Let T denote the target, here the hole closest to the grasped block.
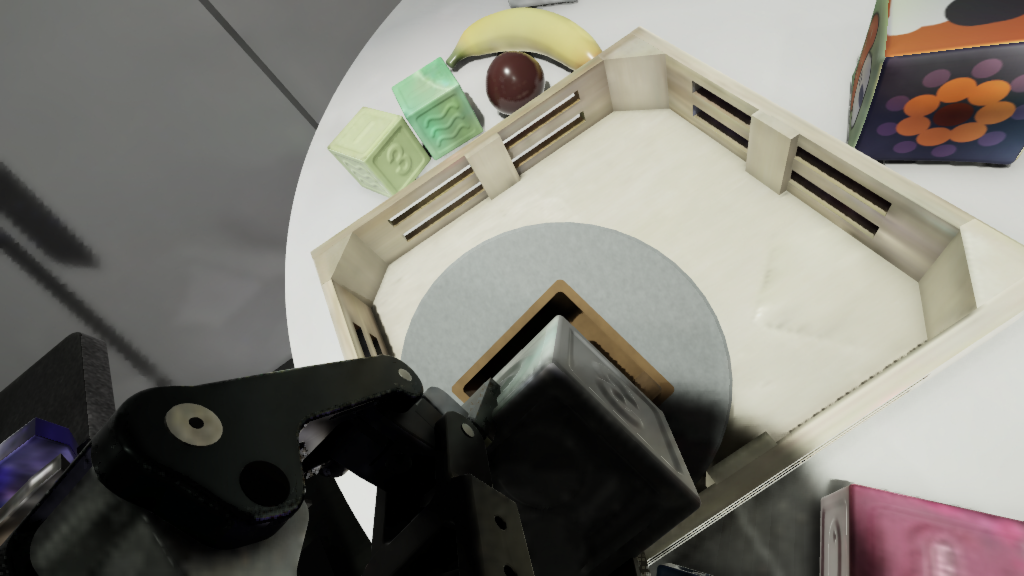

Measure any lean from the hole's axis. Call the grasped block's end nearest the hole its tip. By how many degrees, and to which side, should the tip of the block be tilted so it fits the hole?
2° to the left

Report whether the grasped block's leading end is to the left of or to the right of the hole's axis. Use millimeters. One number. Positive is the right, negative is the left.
0

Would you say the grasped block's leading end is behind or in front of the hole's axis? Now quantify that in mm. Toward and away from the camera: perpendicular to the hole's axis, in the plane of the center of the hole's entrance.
5 mm behind

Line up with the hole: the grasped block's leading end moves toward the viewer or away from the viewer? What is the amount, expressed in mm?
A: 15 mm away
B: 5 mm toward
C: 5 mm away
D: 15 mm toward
B

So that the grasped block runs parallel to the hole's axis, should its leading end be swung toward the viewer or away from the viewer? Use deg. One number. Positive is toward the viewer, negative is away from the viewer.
-2

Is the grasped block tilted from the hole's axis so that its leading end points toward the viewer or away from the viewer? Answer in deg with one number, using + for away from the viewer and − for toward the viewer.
-2

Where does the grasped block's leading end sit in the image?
(559, 411)

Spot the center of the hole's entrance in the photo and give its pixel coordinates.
(560, 389)

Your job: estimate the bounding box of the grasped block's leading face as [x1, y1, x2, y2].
[460, 311, 664, 503]

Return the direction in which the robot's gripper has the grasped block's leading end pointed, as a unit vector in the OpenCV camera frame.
[0.13, -0.17, 0.98]

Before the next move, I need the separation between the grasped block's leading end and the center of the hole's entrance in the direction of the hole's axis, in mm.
10

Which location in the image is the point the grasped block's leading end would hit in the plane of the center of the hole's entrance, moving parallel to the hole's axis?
(559, 401)

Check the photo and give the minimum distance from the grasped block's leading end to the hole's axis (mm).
5
